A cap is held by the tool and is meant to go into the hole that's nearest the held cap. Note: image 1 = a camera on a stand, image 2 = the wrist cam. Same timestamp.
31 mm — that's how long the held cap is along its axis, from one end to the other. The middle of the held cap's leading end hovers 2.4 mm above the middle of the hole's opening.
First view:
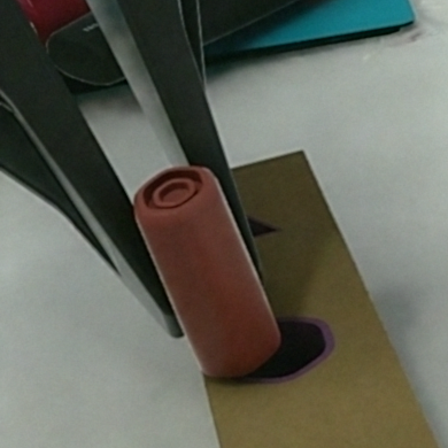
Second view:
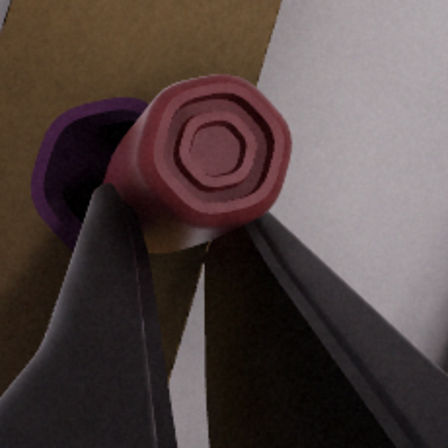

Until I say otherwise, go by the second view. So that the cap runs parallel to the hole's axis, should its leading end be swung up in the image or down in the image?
Up
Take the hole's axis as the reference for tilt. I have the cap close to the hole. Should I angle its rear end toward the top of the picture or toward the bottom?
Bottom
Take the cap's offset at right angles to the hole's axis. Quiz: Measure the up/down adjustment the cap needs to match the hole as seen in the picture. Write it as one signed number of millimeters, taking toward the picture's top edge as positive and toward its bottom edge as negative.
+1 mm
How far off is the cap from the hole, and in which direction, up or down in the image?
1 mm down
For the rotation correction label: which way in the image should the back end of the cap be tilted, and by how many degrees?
Left, 8°
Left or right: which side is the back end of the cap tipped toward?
Right
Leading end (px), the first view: [239, 347]
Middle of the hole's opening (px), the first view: [278, 349]
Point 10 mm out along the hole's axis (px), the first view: [264, 293]
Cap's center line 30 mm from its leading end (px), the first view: [174, 192]
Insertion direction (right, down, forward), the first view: [0.10, 0.89, 0.45]
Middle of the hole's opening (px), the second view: [113, 178]
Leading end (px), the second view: [163, 191]
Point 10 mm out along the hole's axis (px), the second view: [107, 177]
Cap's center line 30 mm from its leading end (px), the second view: [218, 148]
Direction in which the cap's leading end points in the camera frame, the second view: [-0.15, 0.19, 0.97]
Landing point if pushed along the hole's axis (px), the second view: [163, 191]
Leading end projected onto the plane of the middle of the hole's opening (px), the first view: [242, 360]
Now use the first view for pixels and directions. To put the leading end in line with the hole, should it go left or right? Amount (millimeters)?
Right, 5 mm
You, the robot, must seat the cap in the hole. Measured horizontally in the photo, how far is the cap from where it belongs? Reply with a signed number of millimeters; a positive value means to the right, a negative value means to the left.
-5 mm
